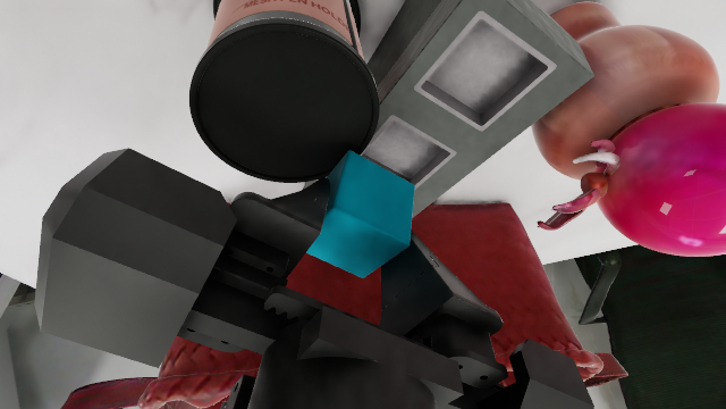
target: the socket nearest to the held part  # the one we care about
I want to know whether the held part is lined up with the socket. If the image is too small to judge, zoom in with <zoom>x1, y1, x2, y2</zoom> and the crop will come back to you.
<zoom>200, 0, 490, 290</zoom>
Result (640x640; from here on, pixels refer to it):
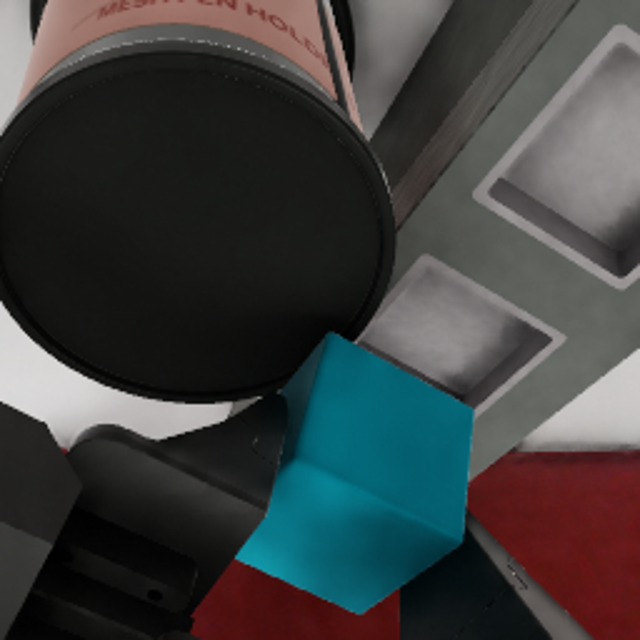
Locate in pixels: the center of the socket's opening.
[444, 349]
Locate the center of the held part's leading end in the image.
[359, 416]
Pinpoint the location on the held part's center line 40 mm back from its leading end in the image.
[326, 545]
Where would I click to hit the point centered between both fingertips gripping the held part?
[356, 449]
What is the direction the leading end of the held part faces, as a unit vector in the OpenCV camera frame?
[0.18, -0.73, 0.66]
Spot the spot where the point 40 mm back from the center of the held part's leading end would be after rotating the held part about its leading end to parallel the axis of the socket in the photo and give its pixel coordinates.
[326, 545]
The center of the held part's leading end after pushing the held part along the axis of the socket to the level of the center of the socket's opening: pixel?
[383, 321]
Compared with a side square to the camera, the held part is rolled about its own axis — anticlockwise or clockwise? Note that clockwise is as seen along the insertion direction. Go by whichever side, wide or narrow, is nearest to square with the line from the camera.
clockwise
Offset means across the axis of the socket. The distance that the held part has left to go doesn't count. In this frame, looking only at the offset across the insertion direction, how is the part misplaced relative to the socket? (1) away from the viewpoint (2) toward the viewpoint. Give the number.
2
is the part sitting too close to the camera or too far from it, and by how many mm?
too close to the camera, 5.4 mm
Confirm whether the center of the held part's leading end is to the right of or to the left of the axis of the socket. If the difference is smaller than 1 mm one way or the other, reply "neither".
left
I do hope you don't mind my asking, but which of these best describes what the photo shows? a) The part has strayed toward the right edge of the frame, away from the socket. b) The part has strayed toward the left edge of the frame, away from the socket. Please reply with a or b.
b
